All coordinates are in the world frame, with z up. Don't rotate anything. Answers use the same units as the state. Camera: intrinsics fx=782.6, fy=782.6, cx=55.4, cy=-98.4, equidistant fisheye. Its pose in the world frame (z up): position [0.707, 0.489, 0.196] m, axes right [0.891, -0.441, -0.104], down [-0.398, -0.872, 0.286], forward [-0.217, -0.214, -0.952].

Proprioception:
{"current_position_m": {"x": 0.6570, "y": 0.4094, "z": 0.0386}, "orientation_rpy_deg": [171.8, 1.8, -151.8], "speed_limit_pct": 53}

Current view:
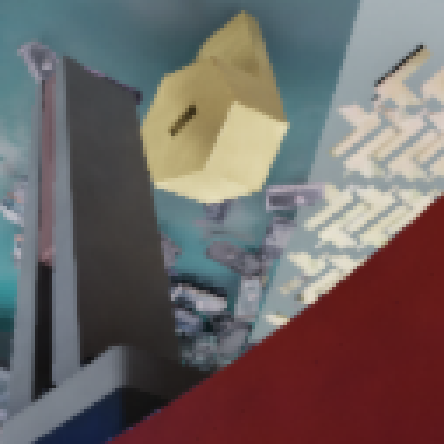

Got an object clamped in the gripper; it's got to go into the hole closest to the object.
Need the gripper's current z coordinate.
0.0386
